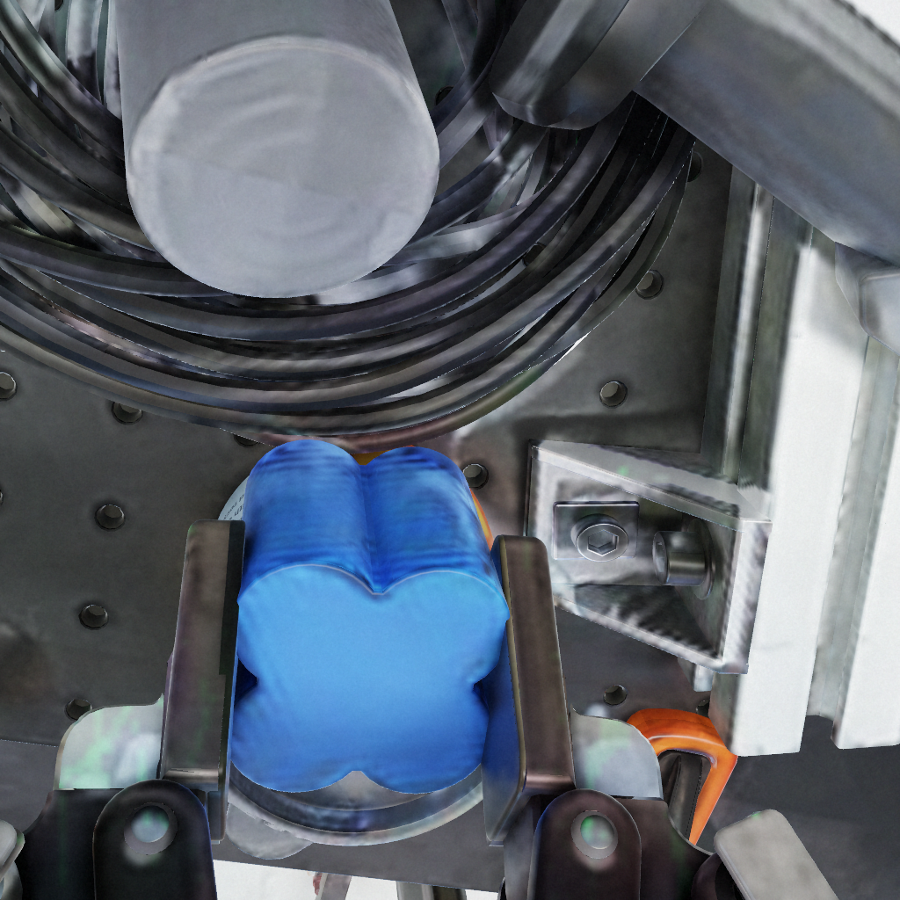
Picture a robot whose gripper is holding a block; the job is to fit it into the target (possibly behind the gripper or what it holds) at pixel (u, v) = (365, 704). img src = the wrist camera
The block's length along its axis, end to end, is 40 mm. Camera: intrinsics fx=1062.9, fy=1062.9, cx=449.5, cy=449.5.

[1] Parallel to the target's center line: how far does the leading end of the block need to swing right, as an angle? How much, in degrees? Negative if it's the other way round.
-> 0

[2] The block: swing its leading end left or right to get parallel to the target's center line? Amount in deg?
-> 0°

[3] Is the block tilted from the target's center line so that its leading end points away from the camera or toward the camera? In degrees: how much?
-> 1° toward

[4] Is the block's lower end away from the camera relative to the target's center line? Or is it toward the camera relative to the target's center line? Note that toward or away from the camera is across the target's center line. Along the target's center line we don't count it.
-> toward

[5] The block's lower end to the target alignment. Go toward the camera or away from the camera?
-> away

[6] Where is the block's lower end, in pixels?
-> (354, 542)

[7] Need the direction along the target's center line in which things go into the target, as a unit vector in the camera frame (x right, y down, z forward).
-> [-0.13, -0.39, 0.91]

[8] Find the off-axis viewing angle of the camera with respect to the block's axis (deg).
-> 29

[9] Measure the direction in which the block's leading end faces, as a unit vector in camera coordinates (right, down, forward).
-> [-0.13, -0.40, 0.91]

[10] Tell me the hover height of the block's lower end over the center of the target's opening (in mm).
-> 1

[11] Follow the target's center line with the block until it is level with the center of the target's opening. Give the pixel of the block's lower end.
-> (353, 539)
